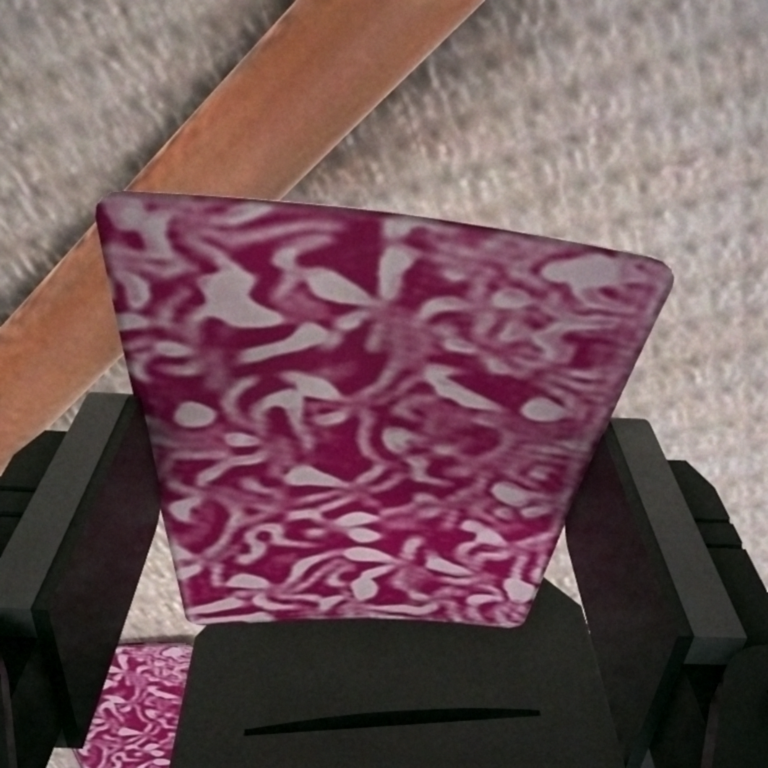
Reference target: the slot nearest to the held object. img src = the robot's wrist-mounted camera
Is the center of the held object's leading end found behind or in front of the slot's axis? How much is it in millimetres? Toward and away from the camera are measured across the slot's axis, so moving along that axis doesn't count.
2.6 mm in front
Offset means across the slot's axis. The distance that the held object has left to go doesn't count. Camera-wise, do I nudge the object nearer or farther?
farther
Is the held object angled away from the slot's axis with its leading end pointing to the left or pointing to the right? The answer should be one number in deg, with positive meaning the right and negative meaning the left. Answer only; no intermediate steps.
-6
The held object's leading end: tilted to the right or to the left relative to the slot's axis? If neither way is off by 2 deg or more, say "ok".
Left
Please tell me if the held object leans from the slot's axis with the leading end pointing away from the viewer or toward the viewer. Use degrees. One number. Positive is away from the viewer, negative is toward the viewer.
15
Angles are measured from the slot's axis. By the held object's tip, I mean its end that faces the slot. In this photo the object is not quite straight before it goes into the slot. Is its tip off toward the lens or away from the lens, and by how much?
Away from the lens, 15°
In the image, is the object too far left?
Yes
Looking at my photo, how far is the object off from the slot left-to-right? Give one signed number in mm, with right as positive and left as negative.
-3.6 mm
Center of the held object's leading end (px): (358,623)
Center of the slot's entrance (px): (391,718)
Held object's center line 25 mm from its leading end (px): (362,547)
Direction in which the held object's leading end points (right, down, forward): [-0.05, 0.68, 0.73]
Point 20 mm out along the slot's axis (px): (382,651)
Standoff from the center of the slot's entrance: 31.6 mm
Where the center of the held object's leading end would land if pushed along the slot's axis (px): (374,732)
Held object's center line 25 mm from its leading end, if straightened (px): (343,516)
